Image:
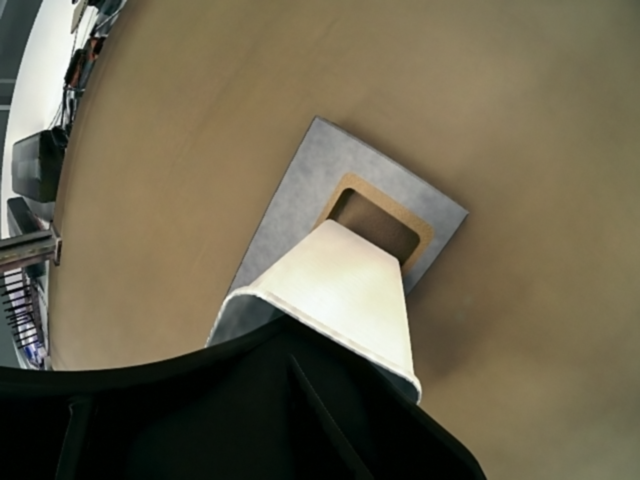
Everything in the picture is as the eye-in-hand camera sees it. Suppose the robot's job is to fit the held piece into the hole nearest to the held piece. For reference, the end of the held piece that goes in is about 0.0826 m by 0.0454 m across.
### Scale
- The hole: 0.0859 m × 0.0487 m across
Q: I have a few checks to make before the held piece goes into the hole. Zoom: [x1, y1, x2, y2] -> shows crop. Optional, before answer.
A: [250, 120, 550, 420]
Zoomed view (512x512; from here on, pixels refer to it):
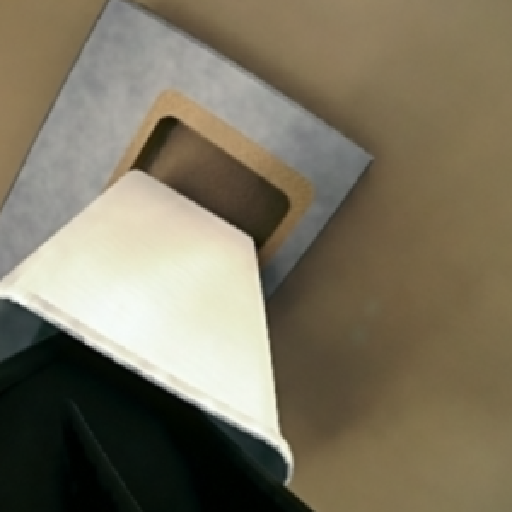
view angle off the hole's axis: 26°
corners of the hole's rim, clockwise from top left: (164, 110), (296, 201), (150, 390), (47, 309)
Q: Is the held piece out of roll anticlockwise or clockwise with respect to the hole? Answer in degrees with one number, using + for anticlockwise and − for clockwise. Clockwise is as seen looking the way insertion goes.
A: 1
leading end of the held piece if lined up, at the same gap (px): (149, 269)
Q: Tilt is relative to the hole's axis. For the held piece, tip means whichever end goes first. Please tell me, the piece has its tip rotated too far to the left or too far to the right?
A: Too far to the left.
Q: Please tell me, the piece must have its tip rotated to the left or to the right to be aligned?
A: To the right.
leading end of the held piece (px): (130, 303)
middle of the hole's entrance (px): (157, 262)
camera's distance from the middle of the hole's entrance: 17.2 cm
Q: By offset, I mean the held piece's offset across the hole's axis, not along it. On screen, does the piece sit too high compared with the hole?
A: No
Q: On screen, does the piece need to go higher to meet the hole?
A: Yes
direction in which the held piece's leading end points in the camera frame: [0.22, -0.29, 0.93]
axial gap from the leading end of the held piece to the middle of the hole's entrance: 7.6 mm
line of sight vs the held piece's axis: 30°
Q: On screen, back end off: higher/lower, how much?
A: Lower, 5°
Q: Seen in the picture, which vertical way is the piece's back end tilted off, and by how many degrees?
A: Down, 5°
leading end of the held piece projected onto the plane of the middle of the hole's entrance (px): (139, 296)
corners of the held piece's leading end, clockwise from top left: (132, 163), (258, 239), (129, 413), (25, 352)
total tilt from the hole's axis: 12°
